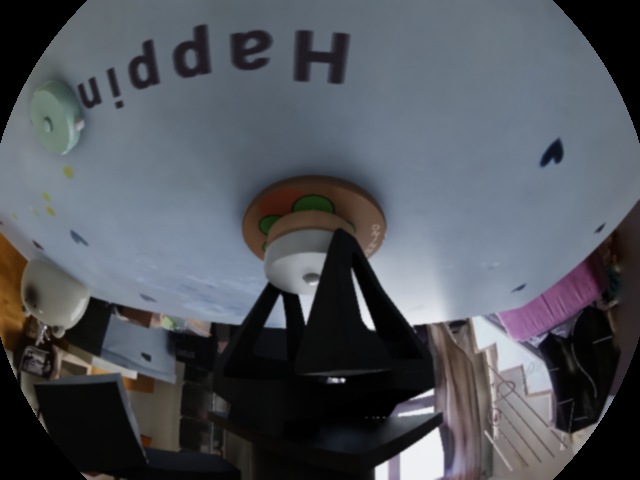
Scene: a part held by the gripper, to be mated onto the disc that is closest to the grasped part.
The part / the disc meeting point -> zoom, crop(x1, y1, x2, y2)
crop(200, 160, 390, 350)
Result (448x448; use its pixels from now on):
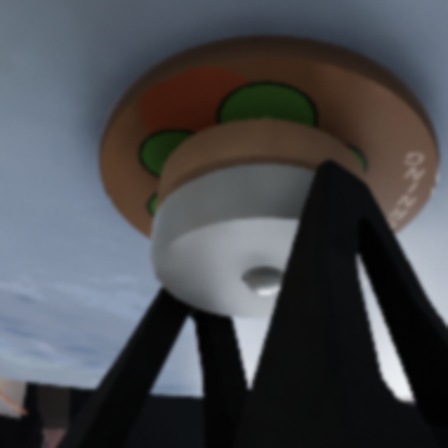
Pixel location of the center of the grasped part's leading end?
(263, 226)
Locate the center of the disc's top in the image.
(262, 228)
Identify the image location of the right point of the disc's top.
(369, 229)
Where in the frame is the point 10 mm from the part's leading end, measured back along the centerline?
(264, 259)
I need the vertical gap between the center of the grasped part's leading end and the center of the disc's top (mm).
0.7 mm
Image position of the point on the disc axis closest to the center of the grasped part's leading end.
(262, 231)
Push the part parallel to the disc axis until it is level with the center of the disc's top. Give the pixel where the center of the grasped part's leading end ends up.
(263, 223)
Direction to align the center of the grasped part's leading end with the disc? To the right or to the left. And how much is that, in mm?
left, 0.3 mm
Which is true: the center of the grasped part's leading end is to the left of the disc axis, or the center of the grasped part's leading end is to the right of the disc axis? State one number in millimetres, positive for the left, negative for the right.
-0.3
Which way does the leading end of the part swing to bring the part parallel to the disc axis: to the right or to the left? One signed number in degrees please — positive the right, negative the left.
1
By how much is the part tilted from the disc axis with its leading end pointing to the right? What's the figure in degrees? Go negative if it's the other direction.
-1
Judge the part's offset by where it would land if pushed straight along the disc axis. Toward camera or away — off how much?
2.4 mm toward the camera.
